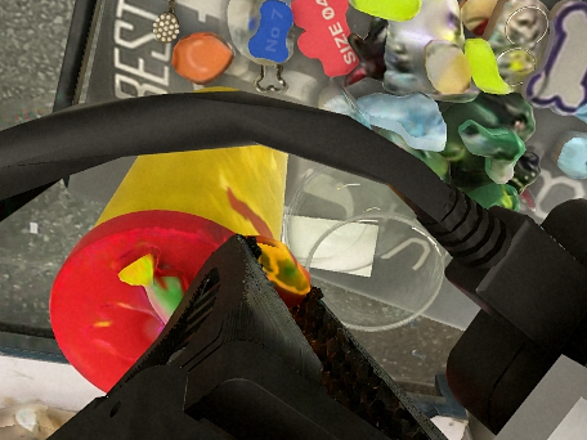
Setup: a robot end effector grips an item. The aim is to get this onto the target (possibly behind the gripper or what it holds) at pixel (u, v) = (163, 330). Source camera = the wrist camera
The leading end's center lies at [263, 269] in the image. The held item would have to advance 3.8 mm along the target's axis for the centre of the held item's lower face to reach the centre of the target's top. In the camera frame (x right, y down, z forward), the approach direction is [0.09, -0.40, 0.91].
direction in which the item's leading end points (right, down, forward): [0.09, -0.40, 0.91]
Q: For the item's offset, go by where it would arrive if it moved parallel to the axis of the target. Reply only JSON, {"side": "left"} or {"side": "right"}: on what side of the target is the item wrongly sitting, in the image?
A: {"side": "right"}
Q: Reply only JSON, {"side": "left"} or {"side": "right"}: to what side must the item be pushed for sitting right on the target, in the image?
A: {"side": "left"}
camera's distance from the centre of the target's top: 22.0 cm
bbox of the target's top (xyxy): [49, 232, 280, 413]
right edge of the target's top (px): [278, 354]
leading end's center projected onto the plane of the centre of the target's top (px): [264, 262]
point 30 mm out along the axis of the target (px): [142, 398]
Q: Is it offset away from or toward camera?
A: Toward
